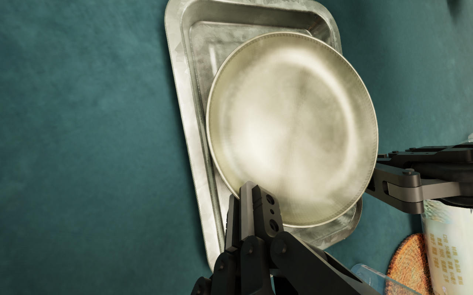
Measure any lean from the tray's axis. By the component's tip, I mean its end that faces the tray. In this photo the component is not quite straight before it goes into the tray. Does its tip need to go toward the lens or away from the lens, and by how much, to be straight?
Toward the lens, 6°
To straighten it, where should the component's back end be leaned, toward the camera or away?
It should be leaned away from the camera.
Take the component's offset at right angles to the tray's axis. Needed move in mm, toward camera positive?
-18 mm
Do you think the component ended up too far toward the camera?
Yes
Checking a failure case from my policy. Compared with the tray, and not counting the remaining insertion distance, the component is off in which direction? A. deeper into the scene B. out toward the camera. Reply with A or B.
B
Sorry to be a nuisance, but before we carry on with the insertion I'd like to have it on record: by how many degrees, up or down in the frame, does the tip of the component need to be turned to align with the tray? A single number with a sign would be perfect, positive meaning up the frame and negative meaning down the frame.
+6°
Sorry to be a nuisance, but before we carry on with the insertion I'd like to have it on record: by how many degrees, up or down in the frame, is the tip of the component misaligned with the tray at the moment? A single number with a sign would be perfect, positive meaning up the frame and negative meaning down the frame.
-6°
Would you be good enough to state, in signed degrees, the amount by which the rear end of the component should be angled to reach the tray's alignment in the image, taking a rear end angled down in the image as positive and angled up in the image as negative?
+6°
